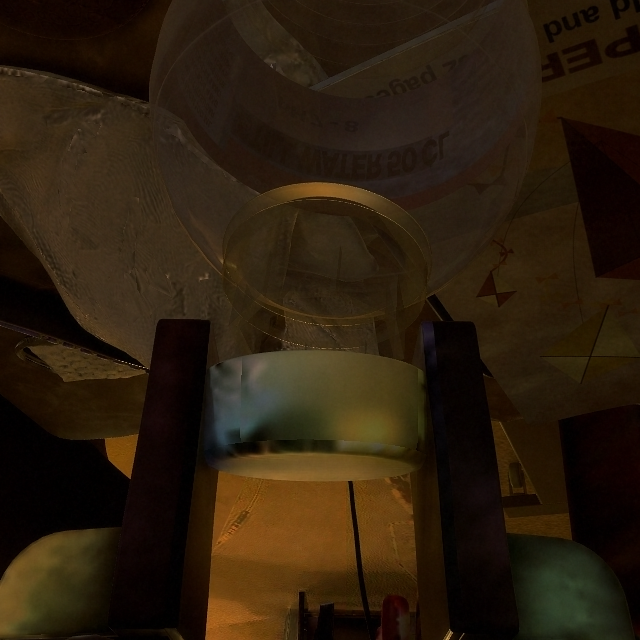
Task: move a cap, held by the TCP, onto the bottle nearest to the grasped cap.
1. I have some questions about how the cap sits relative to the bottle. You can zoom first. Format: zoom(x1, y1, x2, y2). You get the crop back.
zoom(170, 220, 510, 560)
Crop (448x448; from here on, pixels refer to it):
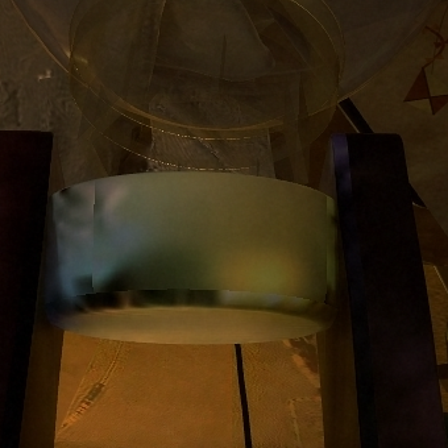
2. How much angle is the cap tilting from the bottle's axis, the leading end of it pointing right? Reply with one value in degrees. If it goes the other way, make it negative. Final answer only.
-5
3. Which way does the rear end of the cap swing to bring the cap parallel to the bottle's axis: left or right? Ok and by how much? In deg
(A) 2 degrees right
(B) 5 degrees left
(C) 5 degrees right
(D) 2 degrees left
B
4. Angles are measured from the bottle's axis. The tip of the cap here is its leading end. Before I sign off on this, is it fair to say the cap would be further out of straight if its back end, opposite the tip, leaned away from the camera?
Yes
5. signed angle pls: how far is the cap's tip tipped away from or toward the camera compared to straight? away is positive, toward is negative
-16°
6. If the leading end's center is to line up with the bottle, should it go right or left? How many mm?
0 mm
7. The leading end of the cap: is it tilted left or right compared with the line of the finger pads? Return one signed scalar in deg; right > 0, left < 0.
0
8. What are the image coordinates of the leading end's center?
[192, 214]
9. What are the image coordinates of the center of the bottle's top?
[194, 161]
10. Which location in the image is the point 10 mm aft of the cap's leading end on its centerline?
[190, 317]
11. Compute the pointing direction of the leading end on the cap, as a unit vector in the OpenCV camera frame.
[0.01, -0.94, 0.33]
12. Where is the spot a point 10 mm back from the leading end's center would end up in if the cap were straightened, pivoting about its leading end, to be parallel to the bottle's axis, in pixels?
[181, 307]
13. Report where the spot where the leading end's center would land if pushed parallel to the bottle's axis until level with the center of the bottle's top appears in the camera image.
[197, 161]
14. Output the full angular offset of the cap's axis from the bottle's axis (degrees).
17
